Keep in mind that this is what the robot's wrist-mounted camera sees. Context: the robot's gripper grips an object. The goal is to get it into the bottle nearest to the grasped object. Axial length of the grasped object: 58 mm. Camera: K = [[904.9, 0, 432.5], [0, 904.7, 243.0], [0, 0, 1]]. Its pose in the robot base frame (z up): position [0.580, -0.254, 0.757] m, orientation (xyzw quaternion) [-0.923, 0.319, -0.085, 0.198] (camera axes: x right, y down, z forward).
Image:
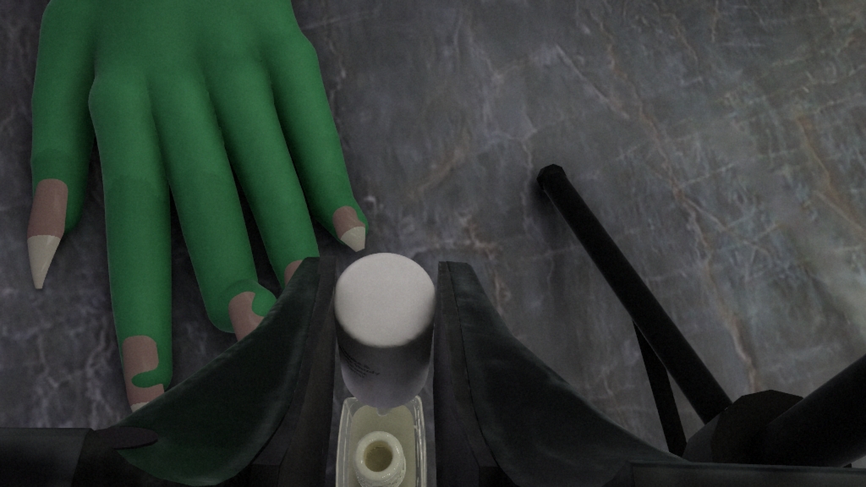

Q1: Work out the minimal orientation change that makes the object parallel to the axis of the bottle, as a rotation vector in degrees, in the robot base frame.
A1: [1, -2, 0]
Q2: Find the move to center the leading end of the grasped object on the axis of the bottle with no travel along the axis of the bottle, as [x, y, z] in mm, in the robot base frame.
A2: [-4.7, -2.9, 0.0]
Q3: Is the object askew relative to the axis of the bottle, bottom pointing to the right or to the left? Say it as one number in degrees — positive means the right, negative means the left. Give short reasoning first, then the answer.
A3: Bottom at x=385, y=410
50 mm back along its center line: x=384, y=318
If it were straight, that would be at x=379, y=328
The difference has a component of 4.6 px to the right
At about 6.44 px/mm, that's 4.6 / 6.44 = 0.7 mm
Its upper end leans asin(0.7 / 50) = 1° that way, so its bottom points to the left
=> -1
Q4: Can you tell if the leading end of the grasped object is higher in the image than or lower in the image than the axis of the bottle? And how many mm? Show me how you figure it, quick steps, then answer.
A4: Bottom at x=385, y=410, bottle at x=378, y=455
Gap along the axis ≈ 20.0 mm
Pushed straight in, it lands at x=387, y=432
Its miss has a component of 23.3 px toward the top of the picture
Scale that way ≈ 4.47 px/mm
Offset = 23.3 / 4.47 = 5.2 mm
=> Higher, 5.2 mm
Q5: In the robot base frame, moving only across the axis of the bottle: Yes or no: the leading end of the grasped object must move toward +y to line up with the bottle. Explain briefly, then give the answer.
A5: Move to the right ≈ -1.9 mm, along [0.78, -0.62, 0.00]
Move toward the bottom of the picture ≈ 5.2 mm, along [-0.62, -0.78, 0.00]
y: -1.9 × -0.62 + 5.2 × -0.78 = -2.9 mm
=> No
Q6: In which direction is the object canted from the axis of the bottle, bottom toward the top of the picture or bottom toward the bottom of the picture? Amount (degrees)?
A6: Down, 2°
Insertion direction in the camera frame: [-0.03, 0.42, 0.91]
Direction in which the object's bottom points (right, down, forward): [-0.04, 0.45, 0.89]
